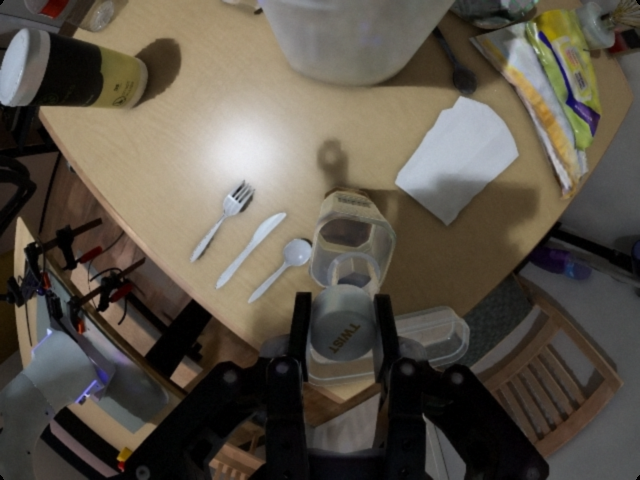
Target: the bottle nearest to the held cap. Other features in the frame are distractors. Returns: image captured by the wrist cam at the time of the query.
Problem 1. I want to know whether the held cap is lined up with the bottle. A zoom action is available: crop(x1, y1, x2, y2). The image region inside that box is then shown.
crop(260, 250, 390, 380)
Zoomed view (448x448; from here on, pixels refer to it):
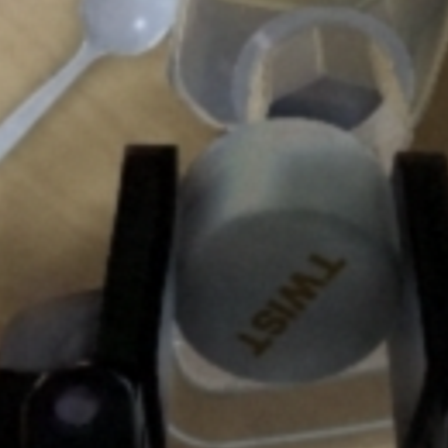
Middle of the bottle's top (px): (329, 144)
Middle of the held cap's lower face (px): (284, 213)
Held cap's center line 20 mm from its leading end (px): (285, 297)
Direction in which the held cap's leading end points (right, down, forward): [0.06, -0.30, 0.95]
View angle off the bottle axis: 29 degrees
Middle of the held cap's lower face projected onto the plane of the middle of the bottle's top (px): (282, 162)
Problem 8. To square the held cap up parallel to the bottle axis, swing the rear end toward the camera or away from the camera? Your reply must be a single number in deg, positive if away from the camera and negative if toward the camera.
1
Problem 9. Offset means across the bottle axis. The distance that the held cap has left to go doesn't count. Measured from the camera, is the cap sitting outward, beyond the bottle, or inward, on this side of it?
Outward
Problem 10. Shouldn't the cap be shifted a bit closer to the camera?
Yes
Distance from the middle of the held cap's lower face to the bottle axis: 8 mm
